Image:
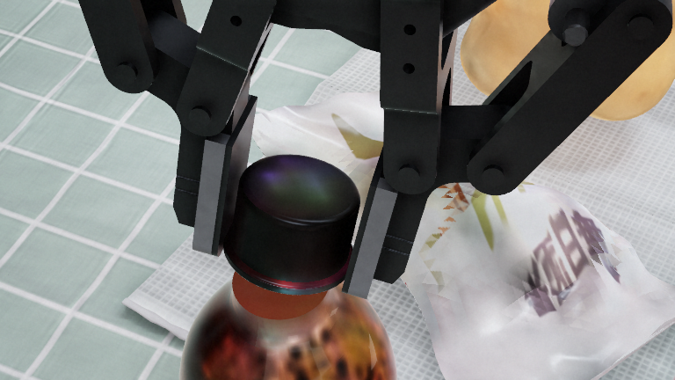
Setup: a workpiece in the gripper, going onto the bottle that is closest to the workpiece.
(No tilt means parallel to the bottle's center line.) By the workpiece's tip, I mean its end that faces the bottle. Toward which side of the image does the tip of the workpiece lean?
Left
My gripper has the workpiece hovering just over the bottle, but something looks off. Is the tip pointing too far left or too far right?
Too far left.
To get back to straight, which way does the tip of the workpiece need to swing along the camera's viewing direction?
Away from the camera
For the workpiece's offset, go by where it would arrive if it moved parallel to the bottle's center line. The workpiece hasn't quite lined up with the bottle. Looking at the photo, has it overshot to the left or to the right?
It has overshot to the right.
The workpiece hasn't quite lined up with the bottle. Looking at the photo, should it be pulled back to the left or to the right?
It should be pulled back to the left.
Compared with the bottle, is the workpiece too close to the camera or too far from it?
Too close
